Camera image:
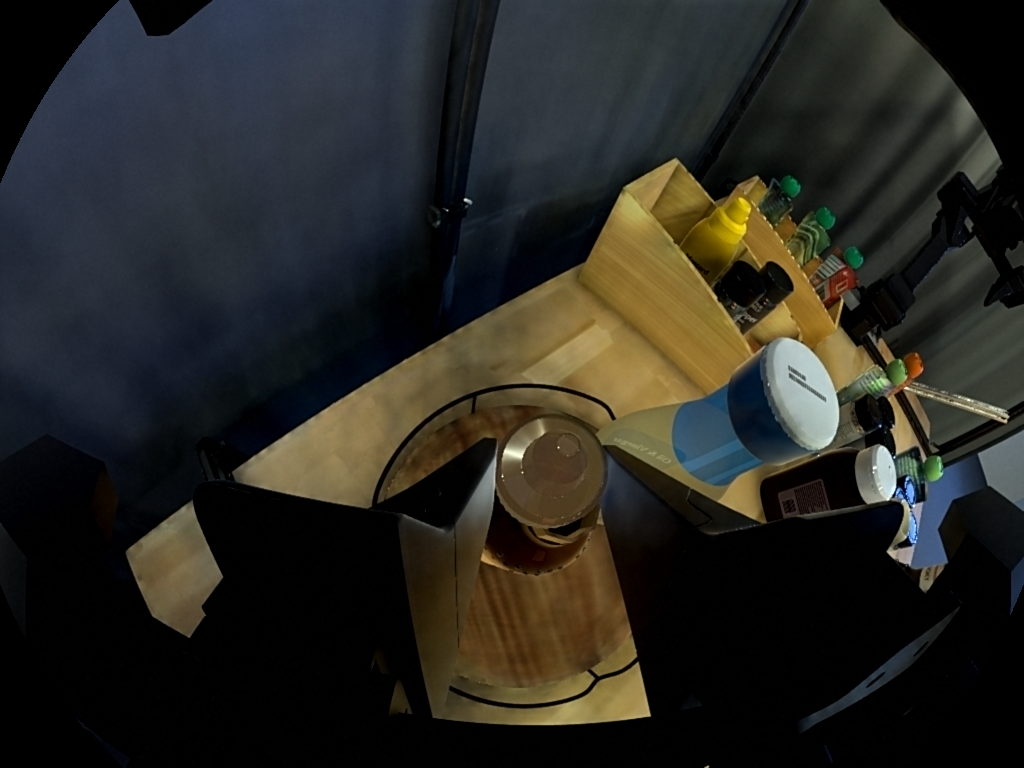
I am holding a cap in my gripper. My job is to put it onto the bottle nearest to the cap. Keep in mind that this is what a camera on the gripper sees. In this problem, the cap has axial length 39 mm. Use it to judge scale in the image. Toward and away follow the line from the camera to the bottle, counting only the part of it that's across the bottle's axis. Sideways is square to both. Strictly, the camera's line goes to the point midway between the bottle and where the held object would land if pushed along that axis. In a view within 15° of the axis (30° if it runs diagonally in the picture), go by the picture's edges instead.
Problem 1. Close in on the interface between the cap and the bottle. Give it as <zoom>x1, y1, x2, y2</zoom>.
<zoom>400, 360, 690, 650</zoom>
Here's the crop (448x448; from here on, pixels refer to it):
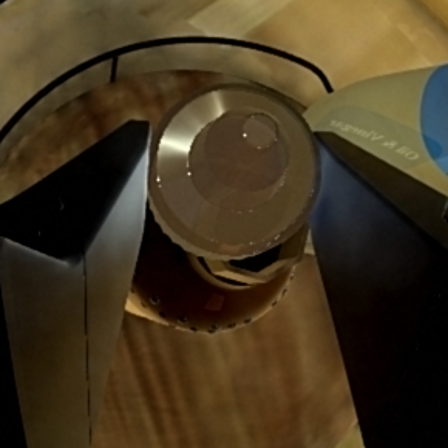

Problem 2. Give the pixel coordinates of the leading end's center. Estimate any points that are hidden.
(225, 182)

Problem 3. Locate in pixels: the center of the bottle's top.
(260, 227)

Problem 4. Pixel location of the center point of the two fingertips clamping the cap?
(217, 152)

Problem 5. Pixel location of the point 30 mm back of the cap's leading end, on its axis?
(249, 146)

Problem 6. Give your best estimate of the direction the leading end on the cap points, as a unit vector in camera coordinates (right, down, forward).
[-0.03, 0.41, 0.91]

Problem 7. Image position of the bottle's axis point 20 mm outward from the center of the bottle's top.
(294, 214)

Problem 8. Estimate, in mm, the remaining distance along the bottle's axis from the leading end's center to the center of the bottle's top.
18 mm

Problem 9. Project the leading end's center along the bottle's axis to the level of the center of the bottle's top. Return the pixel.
(202, 198)

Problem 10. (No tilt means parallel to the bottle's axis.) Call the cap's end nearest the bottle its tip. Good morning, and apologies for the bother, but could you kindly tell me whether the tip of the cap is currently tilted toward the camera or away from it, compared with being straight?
Away

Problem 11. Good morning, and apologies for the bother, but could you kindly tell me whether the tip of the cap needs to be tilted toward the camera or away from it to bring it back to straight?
Toward

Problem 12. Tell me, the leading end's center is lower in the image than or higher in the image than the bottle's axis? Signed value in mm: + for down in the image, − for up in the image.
-12

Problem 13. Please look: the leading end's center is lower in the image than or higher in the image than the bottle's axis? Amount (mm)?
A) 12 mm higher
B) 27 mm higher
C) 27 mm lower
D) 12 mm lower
A

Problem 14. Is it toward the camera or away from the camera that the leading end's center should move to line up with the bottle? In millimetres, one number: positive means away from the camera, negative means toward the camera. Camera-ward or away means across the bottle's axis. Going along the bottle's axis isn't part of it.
9

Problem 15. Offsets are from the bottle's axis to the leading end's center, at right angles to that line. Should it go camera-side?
No.
